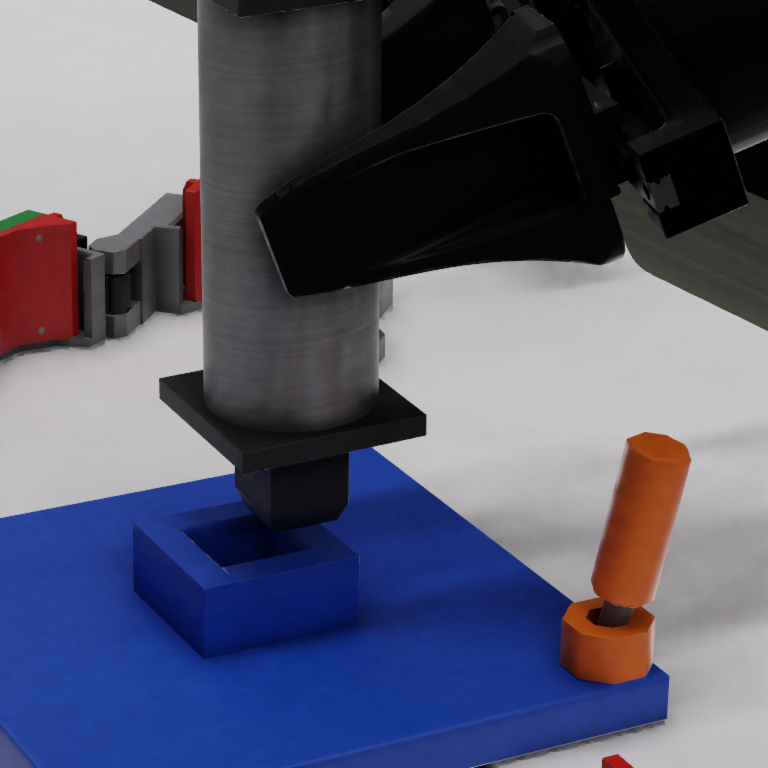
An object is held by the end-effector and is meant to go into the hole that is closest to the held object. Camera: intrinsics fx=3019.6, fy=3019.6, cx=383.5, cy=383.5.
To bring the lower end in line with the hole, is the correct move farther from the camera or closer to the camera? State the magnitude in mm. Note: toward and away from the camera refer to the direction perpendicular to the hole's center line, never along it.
2.4 mm farther
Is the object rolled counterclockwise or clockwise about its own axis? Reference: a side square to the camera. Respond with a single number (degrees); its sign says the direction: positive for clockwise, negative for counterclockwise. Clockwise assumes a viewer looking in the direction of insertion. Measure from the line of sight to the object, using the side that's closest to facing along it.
-26
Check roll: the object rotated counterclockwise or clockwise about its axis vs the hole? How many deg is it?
1 degree clockwise
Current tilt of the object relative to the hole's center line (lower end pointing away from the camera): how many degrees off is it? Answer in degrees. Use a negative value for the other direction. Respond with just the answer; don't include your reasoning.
2
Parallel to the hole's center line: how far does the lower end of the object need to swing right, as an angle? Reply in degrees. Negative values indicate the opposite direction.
-1
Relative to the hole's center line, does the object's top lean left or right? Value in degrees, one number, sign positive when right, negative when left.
-1
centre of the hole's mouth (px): (245, 538)
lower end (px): (291, 513)
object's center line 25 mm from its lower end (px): (291, 415)
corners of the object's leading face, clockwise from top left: (242, 506), (308, 491), (341, 520), (274, 535)
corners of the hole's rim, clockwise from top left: (181, 529), (266, 511), (309, 548), (222, 566)
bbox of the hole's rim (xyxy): [181, 511, 309, 566]
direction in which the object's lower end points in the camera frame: [-0.01, 0.92, 0.40]
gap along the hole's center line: 7.6 mm
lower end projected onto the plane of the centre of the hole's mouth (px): (291, 543)
